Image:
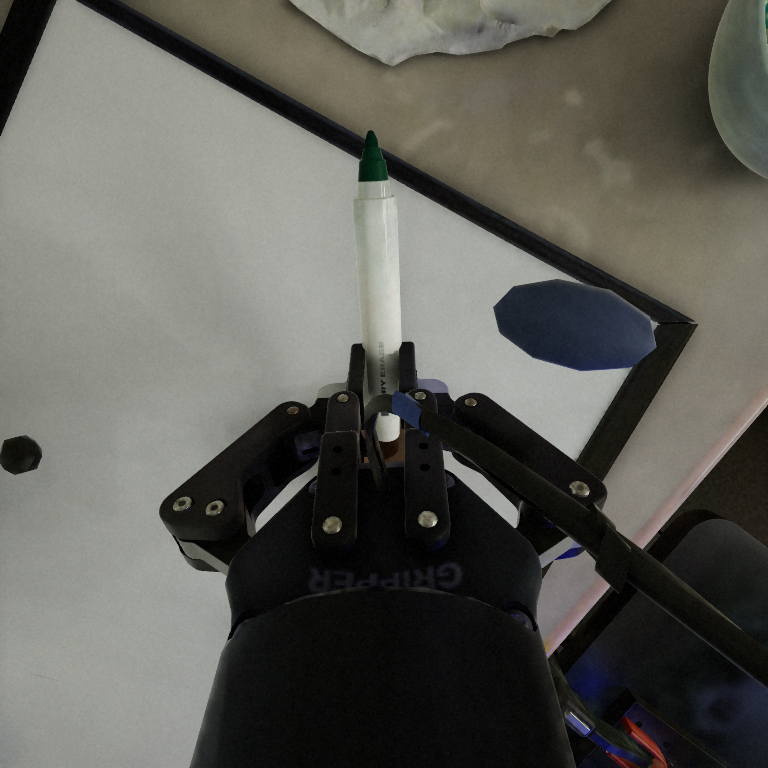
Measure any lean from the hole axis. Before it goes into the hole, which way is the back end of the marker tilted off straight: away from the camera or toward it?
The back end is tilted 6.1° away from the camera.

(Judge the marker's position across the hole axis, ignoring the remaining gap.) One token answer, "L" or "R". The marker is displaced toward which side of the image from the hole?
R
